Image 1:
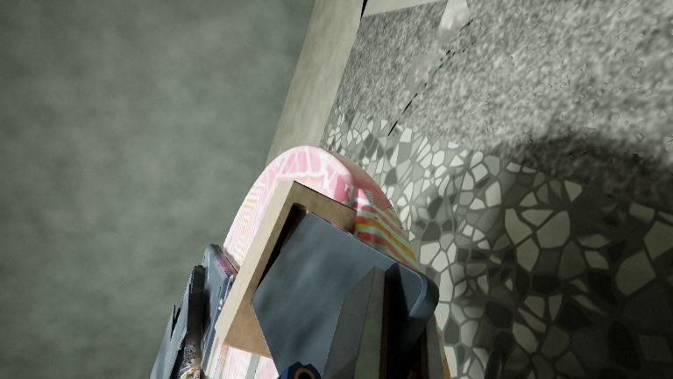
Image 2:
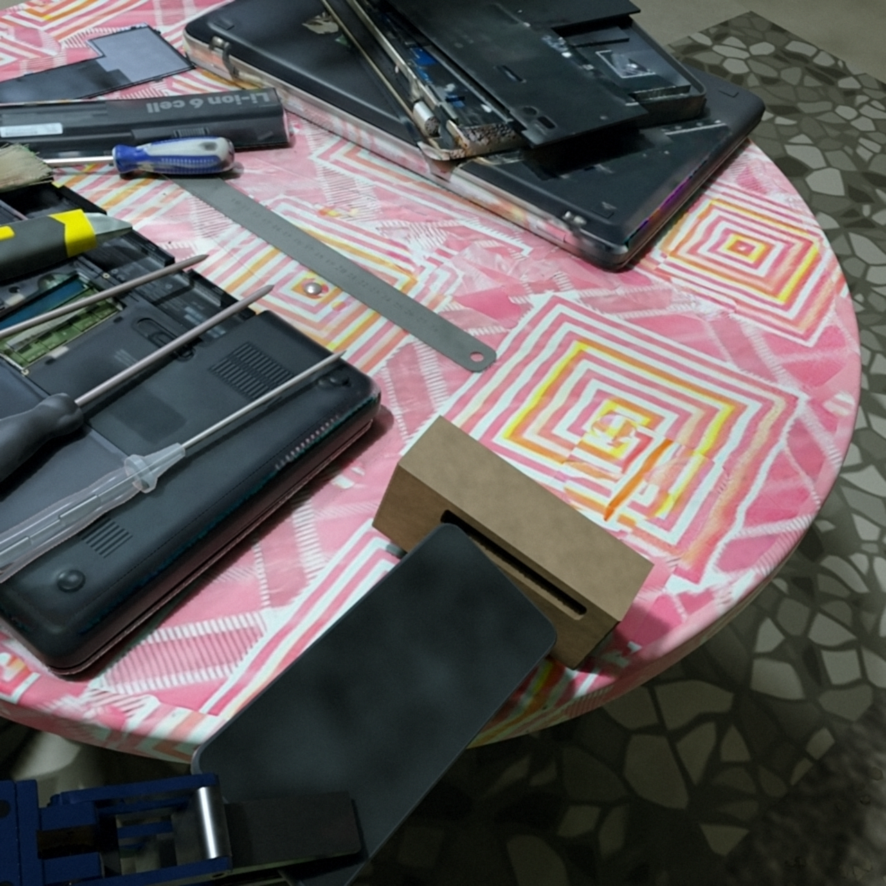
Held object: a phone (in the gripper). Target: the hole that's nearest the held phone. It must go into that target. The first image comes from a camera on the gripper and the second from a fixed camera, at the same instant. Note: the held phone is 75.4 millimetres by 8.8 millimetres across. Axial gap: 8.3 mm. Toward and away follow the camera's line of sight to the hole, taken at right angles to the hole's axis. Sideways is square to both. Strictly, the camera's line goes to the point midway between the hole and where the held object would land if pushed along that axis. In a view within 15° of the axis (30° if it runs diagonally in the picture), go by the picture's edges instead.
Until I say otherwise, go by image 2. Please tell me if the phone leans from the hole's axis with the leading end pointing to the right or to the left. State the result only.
right
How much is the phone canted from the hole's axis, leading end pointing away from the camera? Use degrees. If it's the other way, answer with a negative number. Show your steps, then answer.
Leading end at [503, 577]
50 mm back along its center line: [436, 646]
If it were straight, that would be at [446, 656]
The difference has a component of 2.0 px nearer to the camera
At about 1.11 px/mm, that's 2.0 / 1.11 = 1.8 mm
Its rear end leans asin(1.8 / 50) = 2° that way, so its leading end points further from the camera
Answer: 2
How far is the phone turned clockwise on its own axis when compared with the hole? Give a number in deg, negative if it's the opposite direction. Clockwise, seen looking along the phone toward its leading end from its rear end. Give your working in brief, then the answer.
Across its leading end, its midline runs from [452, 524] to [555, 630]
Matched to the hole, that would run from [448, 529] to [559, 626]
So it's rolled about 8° clockwise
Answer: 8
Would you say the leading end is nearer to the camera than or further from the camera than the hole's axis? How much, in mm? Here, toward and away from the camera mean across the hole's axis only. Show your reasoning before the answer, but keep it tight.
Image 2: leading end at [503, 577], hole at [512, 564]
Image 1: leading end at [283, 257], hole at [280, 255]
Let g be the gap along the axis, d the offset away from image 2's camera, and s the offset to the right in image 2
s ≈ 0.0 mm
In image 2 it looks 6.9 mm out along the axis: 0.83 g + 0.56 d = 6.9
In image 1 it looks 2.7 mm out along the axis: 0.32 g + 0.94 d - 0.09 s = 2.7
Solving: g = 8.3 mm, d = 0.1 mm
Answer: further, 0.1 mm
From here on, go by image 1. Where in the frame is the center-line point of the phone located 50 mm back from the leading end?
[301, 279]
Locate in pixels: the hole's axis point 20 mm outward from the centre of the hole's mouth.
[288, 260]
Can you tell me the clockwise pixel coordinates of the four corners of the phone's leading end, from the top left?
[304, 214], [313, 220], [261, 301], [251, 295]
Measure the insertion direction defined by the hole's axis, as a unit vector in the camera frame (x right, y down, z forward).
[-0.41, -0.01, 0.91]
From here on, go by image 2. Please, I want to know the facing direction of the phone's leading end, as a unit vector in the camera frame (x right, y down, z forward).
[0.60, -0.51, 0.61]
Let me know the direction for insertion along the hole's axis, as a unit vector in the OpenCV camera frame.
[0.52, -0.60, 0.60]
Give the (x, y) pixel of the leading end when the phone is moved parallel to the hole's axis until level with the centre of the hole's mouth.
[512, 564]
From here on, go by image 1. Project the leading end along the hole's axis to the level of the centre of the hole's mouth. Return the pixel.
[280, 255]
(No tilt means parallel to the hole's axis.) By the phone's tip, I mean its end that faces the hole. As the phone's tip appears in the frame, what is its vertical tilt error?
Tip tilted up
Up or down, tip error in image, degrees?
Up 7°
